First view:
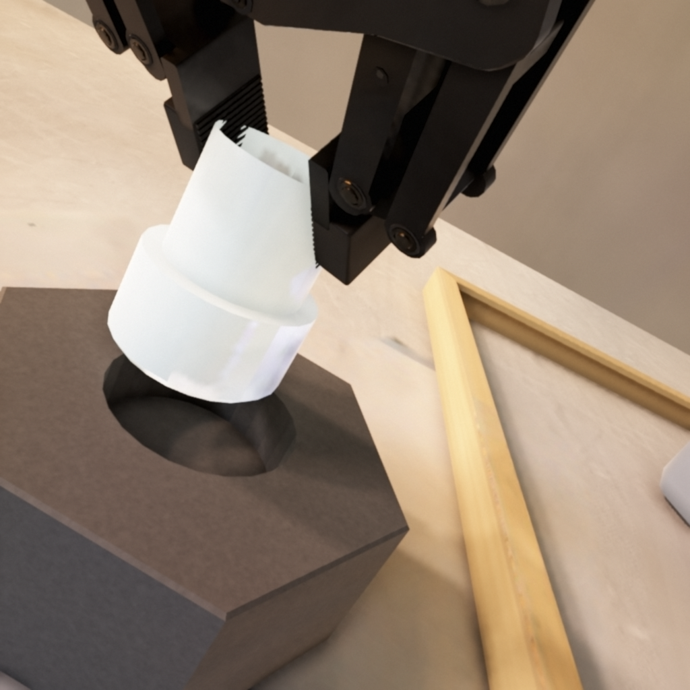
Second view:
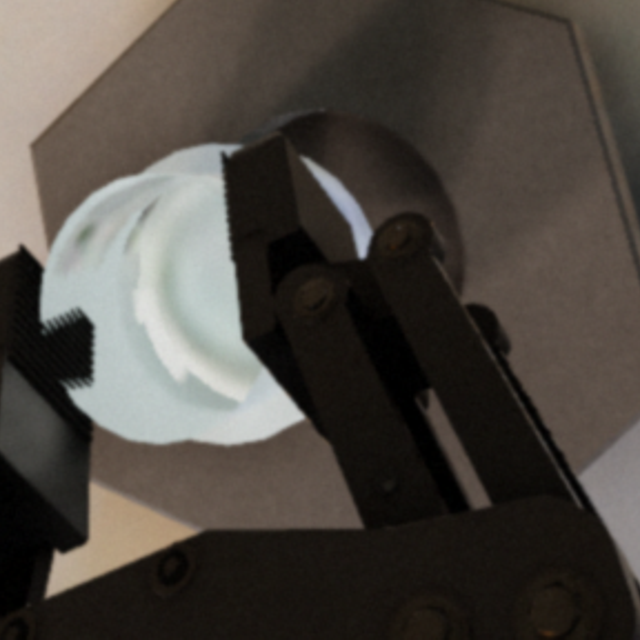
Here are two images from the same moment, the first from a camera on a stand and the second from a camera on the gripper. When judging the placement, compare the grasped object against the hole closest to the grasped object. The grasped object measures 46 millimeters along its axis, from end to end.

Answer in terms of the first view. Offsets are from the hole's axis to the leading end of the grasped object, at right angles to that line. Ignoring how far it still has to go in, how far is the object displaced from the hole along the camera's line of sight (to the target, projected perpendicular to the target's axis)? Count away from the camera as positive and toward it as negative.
+4.5 mm
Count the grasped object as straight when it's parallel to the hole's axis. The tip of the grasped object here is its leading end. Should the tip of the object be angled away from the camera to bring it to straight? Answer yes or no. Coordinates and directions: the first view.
yes
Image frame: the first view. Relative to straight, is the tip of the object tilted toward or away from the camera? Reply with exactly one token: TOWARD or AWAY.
TOWARD
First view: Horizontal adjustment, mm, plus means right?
6.8 mm
